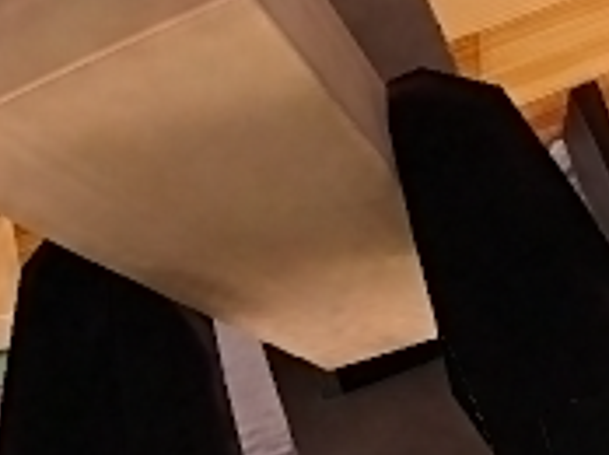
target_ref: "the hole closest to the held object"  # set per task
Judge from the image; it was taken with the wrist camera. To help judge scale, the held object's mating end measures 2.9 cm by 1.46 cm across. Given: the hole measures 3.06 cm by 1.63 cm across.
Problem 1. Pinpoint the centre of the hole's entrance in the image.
(396, 319)
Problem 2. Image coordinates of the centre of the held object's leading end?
(404, 301)
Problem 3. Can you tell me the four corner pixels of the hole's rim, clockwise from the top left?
(292, 306), (469, 235), (507, 331), (323, 401)
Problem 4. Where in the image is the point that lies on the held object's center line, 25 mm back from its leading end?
(352, 262)
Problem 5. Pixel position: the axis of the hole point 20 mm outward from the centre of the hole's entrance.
(367, 299)
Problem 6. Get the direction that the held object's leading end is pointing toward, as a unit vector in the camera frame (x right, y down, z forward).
[0.30, 0.34, 0.89]
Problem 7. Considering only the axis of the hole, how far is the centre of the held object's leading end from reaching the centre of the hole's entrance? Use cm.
Can't tell exactly from nearly end-on: roughly 0.00 to 1.00 cm. A look from the side would settle it.
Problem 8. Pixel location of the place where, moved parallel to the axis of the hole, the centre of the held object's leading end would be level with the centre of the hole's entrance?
(406, 303)
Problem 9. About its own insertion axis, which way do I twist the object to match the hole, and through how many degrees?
Counterclockwise, through 5 degrees.
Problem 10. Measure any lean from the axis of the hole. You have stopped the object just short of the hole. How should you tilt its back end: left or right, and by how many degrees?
Right, 4°
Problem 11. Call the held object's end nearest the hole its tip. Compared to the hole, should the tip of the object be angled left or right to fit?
Left.
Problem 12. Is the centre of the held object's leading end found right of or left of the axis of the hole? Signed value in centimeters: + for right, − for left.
0.16
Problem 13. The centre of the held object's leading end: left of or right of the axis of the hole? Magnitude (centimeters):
0.16 cm right
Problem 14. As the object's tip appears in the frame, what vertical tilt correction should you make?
Tip tilted up
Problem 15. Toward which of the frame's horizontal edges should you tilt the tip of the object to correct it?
Toward the top edge
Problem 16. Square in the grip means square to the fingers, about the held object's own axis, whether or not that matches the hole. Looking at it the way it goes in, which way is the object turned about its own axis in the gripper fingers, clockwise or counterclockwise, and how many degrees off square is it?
3° clockwise
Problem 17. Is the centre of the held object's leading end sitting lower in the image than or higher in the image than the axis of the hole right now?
higher
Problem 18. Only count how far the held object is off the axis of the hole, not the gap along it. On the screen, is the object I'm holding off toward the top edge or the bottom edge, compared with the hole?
top
